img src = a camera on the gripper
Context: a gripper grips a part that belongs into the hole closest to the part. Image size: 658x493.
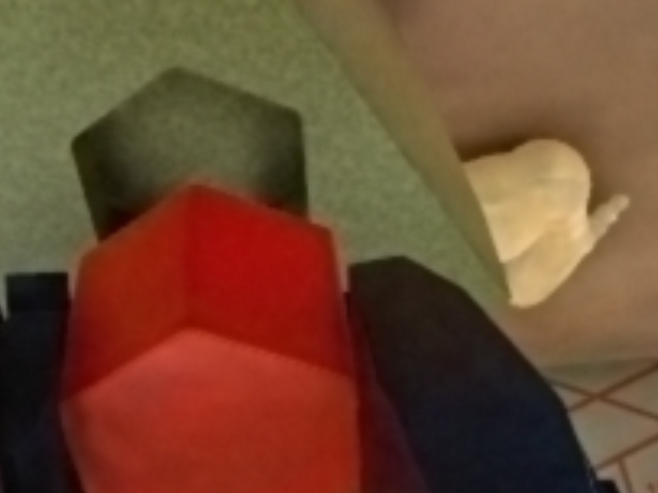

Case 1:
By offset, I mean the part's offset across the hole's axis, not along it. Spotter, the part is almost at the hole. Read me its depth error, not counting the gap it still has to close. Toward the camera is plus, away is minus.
-1.8 mm
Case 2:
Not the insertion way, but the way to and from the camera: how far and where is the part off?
1.8 mm too far from the camera
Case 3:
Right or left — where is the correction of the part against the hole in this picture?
Left
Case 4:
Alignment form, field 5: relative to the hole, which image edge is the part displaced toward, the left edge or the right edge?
Right edge
